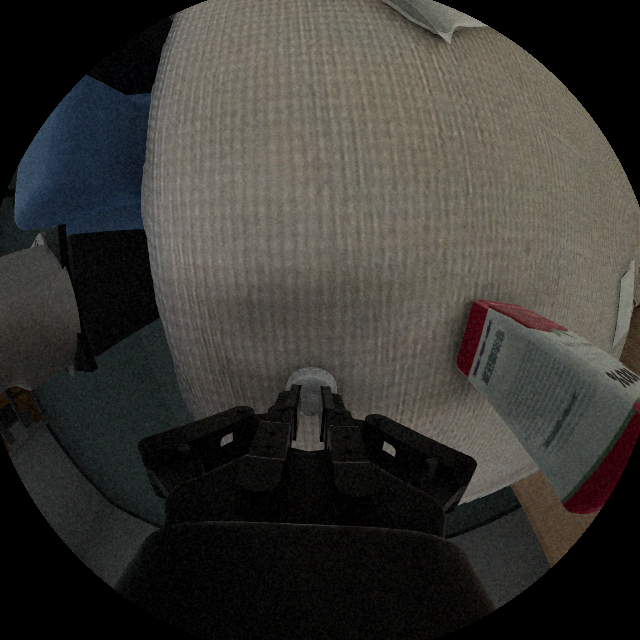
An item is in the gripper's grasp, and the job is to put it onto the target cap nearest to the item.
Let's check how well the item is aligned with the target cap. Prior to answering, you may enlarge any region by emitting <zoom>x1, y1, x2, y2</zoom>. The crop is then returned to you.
<zoom>260, 350, 360, 450</zoom>
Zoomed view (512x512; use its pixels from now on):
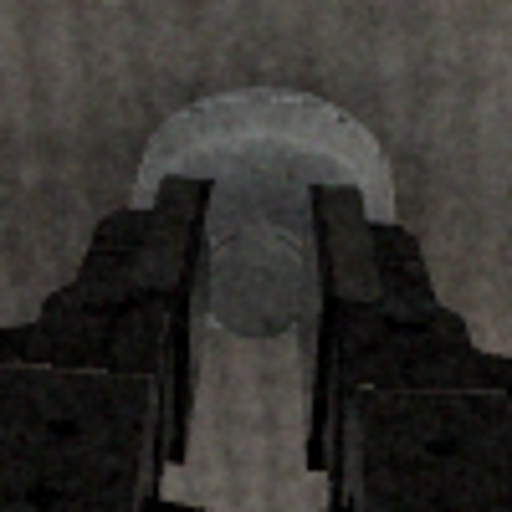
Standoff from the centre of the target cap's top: 4.4 mm
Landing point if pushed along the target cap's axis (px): (259, 244)
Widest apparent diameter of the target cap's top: 262 px
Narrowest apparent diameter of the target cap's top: 200 px

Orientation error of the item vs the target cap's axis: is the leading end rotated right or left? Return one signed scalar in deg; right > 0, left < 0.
0
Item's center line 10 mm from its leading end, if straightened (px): (253, 311)
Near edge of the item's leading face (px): (261, 220)

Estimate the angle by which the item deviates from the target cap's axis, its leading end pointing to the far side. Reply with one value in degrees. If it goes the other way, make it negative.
8
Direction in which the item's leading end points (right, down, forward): [0.00, -0.19, 0.98]
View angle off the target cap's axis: 39 degrees
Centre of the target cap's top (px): (260, 245)
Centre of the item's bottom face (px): (257, 264)
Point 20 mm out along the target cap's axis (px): (252, 339)
